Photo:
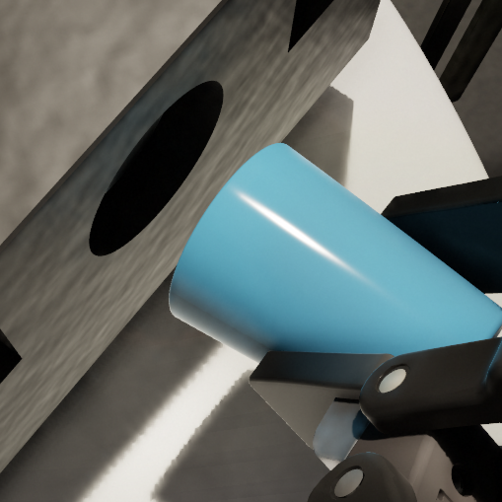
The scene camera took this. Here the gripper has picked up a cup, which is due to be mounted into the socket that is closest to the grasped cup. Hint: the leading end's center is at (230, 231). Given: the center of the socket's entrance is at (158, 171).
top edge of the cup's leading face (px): (286, 145)
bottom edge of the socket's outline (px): (96, 255)
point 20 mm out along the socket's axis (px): (237, 230)
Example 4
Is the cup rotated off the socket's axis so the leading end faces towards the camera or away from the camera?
away
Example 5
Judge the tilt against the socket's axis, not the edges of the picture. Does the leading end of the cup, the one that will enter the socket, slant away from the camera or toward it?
away
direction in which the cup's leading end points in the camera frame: [-0.78, -0.54, 0.32]
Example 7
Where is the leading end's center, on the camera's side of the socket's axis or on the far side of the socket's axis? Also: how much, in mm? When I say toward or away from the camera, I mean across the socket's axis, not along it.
far side, 7 mm
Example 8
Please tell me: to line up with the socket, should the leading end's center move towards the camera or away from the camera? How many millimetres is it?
towards, 7 mm
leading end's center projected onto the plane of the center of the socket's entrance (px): (162, 181)
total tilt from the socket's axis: 7°
